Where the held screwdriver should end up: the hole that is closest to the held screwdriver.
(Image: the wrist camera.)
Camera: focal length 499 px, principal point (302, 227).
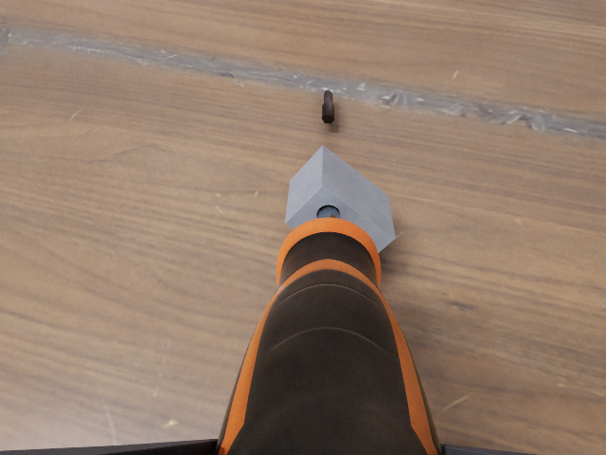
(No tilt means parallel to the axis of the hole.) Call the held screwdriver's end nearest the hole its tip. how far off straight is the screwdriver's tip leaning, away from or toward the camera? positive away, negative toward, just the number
+16°

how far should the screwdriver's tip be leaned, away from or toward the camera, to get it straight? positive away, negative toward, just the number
-16°
